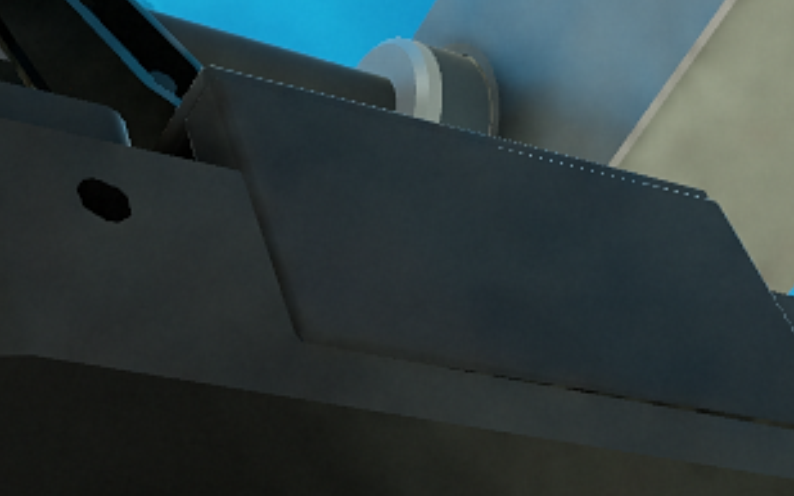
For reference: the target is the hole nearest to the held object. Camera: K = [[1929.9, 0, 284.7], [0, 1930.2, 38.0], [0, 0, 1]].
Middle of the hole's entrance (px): (439, 138)
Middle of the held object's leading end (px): (446, 136)
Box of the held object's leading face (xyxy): [400, 56, 495, 218]
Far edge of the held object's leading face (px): (405, 125)
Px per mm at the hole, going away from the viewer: 5.1
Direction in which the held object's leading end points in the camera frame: [0.86, 0.25, 0.45]
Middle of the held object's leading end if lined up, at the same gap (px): (428, 135)
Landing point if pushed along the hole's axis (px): (457, 139)
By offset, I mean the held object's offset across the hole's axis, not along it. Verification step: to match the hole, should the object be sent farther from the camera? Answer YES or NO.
YES
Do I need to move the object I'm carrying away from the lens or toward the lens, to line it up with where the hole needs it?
I need to move it away from the lens.
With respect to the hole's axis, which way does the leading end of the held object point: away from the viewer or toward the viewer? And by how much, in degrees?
0.6 degrees toward
